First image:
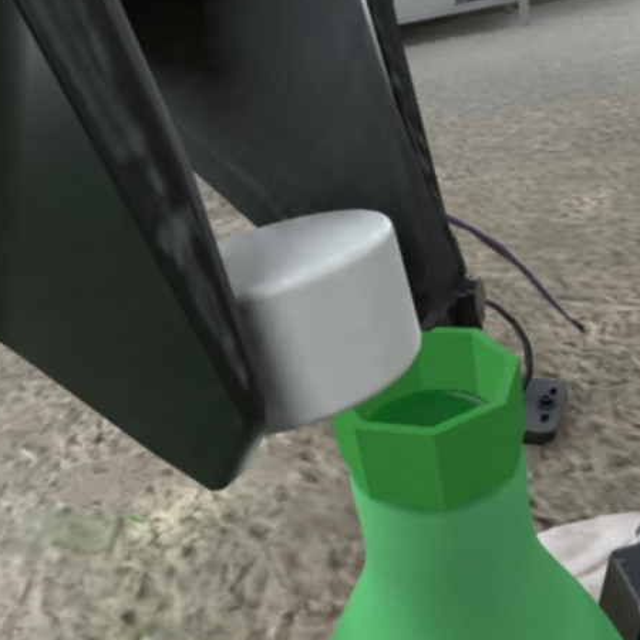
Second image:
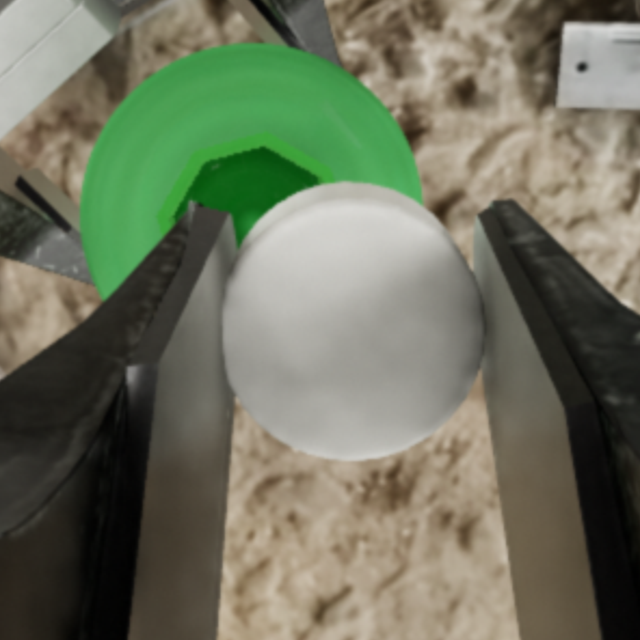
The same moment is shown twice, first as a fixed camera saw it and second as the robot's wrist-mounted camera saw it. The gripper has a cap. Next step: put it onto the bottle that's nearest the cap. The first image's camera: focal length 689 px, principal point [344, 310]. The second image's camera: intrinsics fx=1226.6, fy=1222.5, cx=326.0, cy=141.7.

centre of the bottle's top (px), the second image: [253, 227]
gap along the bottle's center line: 6 mm
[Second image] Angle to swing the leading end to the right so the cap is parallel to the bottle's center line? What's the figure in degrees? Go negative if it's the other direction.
-3
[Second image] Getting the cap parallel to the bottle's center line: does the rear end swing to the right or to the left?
right
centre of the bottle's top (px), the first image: [421, 373]
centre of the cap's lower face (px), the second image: [348, 301]
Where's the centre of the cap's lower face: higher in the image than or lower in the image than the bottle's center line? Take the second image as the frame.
lower
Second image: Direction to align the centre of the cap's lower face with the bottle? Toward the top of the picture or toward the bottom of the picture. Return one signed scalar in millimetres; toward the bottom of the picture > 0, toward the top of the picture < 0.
-9
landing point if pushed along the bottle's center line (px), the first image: [310, 409]
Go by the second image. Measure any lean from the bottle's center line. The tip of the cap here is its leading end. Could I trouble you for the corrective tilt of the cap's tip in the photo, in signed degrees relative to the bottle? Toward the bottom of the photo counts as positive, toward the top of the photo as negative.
+8°
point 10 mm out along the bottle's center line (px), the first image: [409, 304]
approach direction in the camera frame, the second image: [-0.06, 0.04, 1.00]
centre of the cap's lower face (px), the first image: [300, 369]
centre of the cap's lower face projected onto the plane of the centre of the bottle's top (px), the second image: [344, 297]
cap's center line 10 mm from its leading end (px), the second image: [350, 321]
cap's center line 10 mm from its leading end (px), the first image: [274, 293]
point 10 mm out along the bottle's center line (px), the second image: [253, 230]
